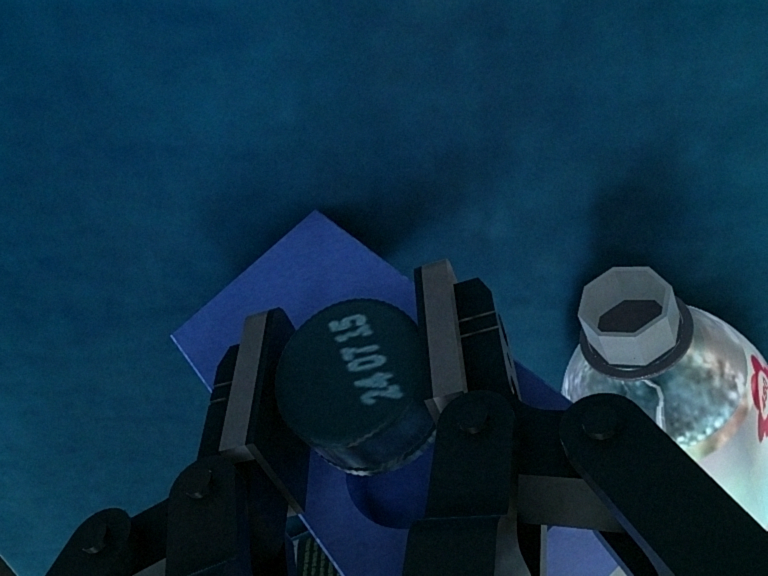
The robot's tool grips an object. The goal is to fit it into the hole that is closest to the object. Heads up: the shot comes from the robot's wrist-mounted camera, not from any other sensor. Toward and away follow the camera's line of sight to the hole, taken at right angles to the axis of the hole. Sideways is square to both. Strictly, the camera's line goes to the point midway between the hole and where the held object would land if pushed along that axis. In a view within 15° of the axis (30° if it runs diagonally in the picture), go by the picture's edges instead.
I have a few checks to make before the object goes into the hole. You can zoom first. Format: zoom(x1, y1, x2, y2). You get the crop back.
zoom(230, 216, 590, 576)
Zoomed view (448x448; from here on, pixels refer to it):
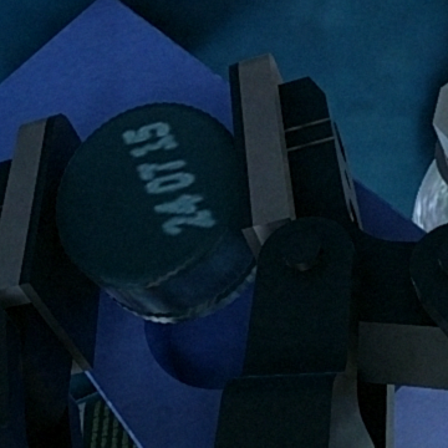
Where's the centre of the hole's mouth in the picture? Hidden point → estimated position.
(234, 291)
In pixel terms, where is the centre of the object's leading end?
(182, 229)
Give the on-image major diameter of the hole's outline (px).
208
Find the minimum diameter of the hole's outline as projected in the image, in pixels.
162
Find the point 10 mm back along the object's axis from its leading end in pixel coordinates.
(162, 206)
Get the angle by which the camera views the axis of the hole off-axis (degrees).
37.8
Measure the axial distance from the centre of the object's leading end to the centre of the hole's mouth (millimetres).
13.1
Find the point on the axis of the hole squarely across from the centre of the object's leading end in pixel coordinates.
(201, 251)
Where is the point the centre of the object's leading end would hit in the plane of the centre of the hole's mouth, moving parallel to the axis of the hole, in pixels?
(215, 268)
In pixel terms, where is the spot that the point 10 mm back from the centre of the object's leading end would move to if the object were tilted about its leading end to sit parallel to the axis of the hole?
(155, 195)
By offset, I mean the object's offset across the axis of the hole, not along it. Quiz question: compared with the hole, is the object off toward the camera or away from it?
Away from it
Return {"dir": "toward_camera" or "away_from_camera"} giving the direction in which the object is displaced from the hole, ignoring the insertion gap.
{"dir": "away_from_camera"}
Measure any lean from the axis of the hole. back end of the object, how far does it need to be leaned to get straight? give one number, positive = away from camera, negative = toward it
+14.7°
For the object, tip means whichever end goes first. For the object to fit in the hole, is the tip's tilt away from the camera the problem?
Yes
